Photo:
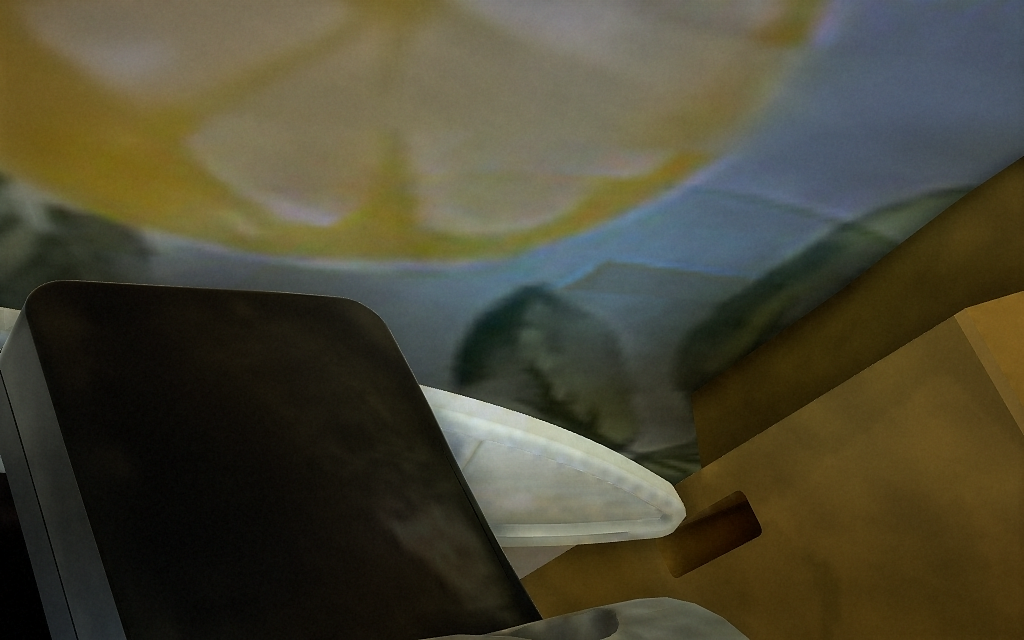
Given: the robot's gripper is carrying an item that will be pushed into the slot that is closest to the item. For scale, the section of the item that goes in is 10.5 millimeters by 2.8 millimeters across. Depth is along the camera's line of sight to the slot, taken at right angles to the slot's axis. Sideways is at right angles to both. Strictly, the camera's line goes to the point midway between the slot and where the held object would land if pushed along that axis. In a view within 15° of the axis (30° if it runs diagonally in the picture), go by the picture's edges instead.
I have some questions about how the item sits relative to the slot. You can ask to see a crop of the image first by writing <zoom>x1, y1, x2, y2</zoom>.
<zoom>360, 140, 860, 640</zoom>
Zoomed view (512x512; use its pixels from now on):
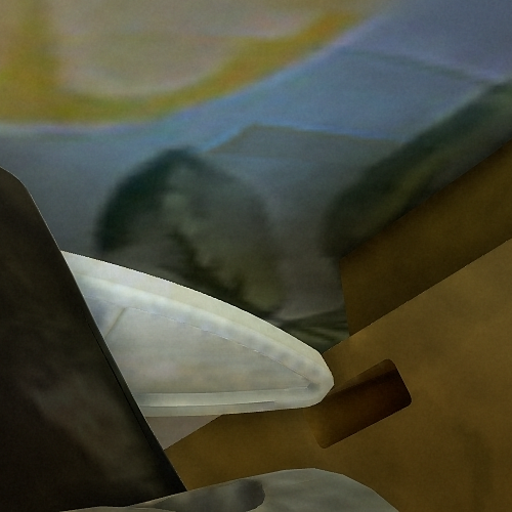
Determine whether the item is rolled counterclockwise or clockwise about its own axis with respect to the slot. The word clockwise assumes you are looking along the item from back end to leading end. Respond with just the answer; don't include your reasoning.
Counterclockwise
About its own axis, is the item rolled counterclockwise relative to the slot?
Yes
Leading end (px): (322, 381)
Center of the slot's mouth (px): (354, 405)
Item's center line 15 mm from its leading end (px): (163, 353)
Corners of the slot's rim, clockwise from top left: (300, 407), (390, 356), (414, 402), (321, 450)
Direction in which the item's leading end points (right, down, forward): [0.81, 0.21, 0.55]
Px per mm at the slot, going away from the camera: 9.0
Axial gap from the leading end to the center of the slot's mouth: 0.28 cm
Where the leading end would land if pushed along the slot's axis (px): (347, 371)
